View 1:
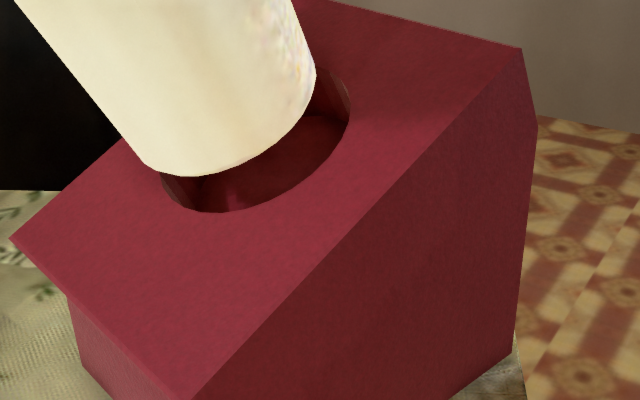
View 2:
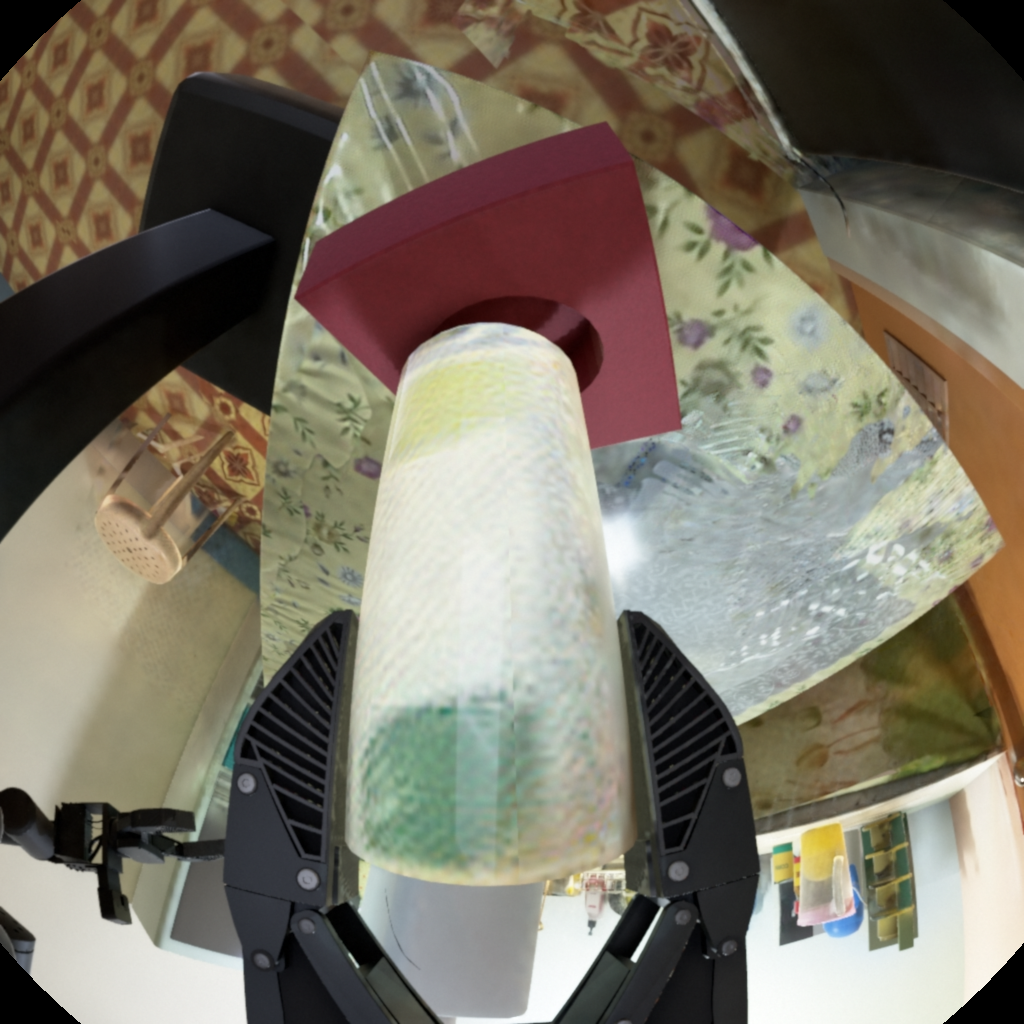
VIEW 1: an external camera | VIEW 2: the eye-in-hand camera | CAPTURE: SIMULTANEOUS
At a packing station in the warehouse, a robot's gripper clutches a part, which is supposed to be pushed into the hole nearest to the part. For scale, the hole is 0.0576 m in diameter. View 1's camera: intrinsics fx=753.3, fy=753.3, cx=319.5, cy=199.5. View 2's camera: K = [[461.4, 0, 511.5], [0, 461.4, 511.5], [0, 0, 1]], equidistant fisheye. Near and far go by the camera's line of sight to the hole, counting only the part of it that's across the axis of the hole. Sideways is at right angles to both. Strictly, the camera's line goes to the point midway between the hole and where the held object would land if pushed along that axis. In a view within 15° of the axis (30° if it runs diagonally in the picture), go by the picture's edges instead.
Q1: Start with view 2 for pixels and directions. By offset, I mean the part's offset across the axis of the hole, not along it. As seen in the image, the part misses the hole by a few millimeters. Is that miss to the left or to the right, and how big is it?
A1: To the left, 8.5 mm
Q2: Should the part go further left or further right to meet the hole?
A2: right
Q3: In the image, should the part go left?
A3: No
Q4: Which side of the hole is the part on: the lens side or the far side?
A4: the far side
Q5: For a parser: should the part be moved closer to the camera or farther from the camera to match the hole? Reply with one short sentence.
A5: It should be moved closer to the camera.
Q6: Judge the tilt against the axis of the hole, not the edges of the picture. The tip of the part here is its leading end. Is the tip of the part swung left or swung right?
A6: It's swung right.
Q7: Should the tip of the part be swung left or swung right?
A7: It should be swung left.
